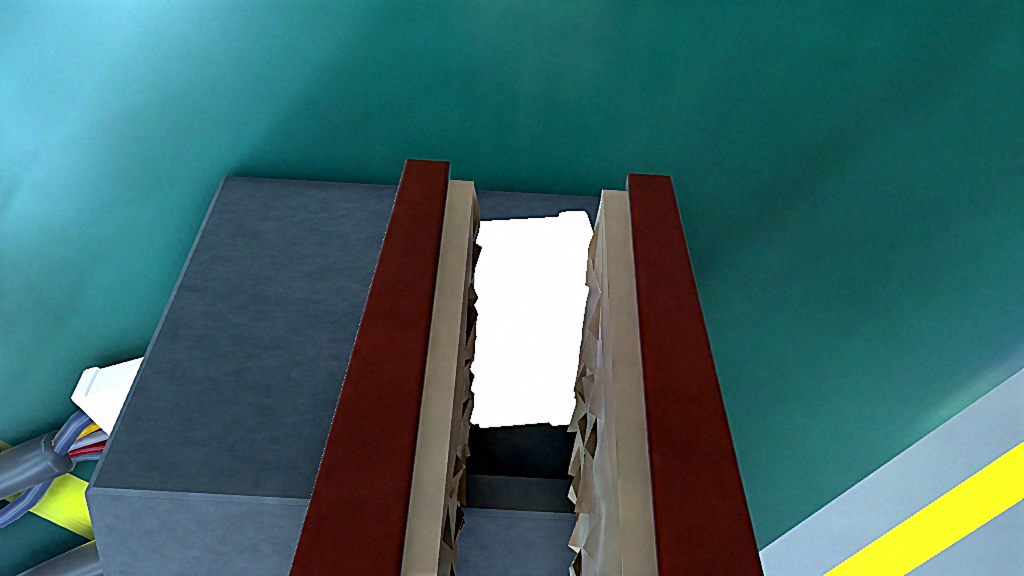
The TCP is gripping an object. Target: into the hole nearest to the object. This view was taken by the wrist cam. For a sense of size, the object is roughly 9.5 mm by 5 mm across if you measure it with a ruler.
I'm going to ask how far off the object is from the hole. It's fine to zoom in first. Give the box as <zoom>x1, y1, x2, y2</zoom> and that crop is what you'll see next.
<zoom>310, 80, 720, 490</zoom>
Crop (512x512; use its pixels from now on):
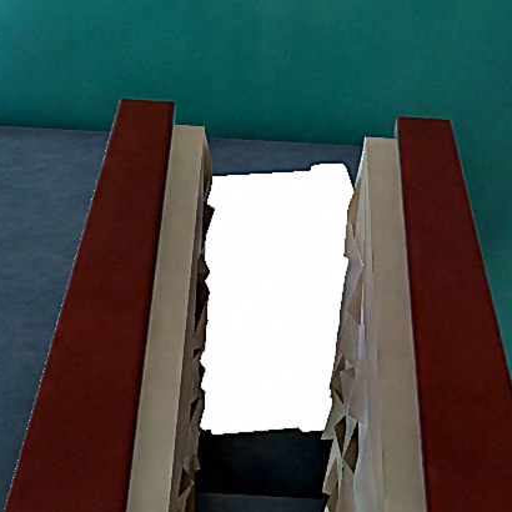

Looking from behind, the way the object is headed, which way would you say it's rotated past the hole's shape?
Counterclockwise.

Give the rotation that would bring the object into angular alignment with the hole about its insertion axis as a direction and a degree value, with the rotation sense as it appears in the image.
clockwise 11.4 deg

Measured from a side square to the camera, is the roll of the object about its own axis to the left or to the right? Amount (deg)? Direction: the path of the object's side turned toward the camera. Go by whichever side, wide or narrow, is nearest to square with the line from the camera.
right, 13.5 deg

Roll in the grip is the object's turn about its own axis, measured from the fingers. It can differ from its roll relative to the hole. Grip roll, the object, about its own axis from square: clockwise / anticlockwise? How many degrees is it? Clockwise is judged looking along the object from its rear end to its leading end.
anticlockwise, 11.2 deg

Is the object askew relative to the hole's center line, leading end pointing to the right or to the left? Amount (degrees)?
left, 0.8 deg

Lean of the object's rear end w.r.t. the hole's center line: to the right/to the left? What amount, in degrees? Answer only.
right, 0.8 deg

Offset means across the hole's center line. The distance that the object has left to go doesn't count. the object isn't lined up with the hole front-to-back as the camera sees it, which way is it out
back, away from the camera

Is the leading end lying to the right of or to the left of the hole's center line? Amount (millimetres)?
right, 0.4 mm

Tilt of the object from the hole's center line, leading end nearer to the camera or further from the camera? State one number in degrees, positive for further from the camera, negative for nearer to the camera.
4.4
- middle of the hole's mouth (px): (251, 456)
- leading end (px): (260, 411)
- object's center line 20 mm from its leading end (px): (280, 194)
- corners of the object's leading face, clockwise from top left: (191, 391), (318, 381), (332, 431), (200, 442)
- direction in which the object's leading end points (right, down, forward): [-0.06, 0.76, 0.65]

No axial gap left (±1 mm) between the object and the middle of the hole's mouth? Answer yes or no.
yes
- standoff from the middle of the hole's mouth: 0.3 mm
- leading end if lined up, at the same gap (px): (251, 452)
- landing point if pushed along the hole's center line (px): (260, 414)
